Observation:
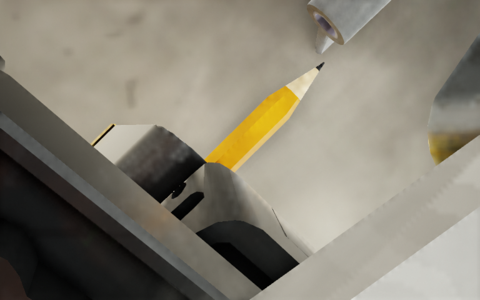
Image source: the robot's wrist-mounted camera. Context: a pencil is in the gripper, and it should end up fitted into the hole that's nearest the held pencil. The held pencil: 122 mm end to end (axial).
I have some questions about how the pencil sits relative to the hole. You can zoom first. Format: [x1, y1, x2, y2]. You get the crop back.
[190, 0, 370, 180]
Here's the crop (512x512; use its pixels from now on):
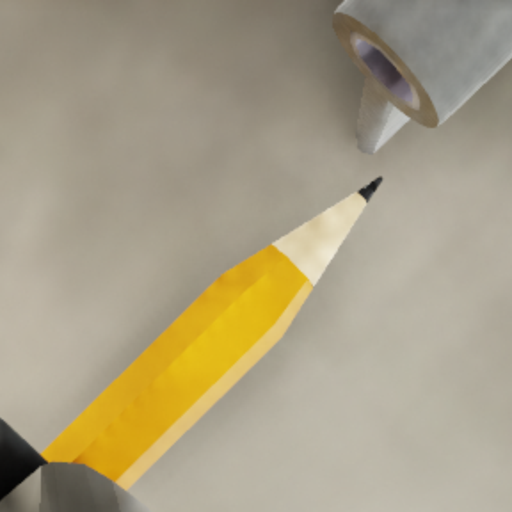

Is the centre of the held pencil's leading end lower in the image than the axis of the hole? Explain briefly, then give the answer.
Leading end at [381, 177], hole at [384, 70]
Gap along the axis ≈ 4.8 mm
Pushed straight in, it lands at [421, 140]
Its miss has a component of 75.5 px toward the bottom of the picture
Scale that way ≈ 11.7 px/mm
Offset = 75.5 / 11.7 = 6.5 mm
=> Yes

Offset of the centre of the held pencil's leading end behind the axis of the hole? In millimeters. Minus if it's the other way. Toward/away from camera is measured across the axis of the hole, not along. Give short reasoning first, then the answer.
Leading end at [381, 177], hole at [384, 70]
Gap along the axis ≈ 4.8 mm
Pushed straight in, it lands at [421, 140]
Its miss has a component of 20.0 px away from the viewer
Scale that way ≈ 2.88 px/mm
Offset = 20.0 / 2.88 = 6.9 mm
=> 6.9

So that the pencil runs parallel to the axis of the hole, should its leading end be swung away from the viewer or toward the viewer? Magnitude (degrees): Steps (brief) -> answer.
If it were straight, the pencil would be seen about 79° from end-on
It's seen about 79° from end-on
Its rear end leans 79 - 79 = 0°
=> 0 degrees

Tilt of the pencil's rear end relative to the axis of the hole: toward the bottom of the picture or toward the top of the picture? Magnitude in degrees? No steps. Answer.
Down, 1 degree
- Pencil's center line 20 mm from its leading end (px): [219, 337]
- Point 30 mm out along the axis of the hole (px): [122, 319]
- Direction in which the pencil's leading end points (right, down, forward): [0.71, -0.70, -0.04]
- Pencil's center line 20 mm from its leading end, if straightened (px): [216, 334]
